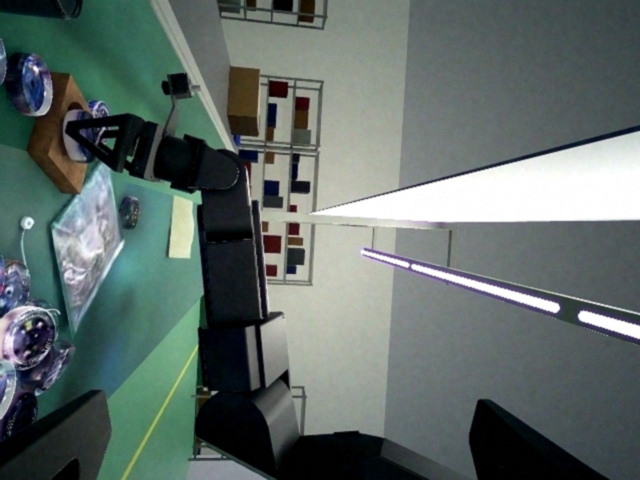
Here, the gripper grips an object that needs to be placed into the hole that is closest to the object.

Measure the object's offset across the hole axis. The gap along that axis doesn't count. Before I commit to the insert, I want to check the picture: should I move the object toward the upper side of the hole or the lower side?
Move it toward the upper side in the picture.
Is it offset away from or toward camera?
Toward
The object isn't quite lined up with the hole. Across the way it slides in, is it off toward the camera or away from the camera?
toward
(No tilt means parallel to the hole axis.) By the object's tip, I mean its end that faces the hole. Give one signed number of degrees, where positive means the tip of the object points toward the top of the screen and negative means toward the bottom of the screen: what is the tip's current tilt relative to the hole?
-3
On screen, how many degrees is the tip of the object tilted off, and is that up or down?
3°, down
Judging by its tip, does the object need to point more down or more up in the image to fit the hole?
up
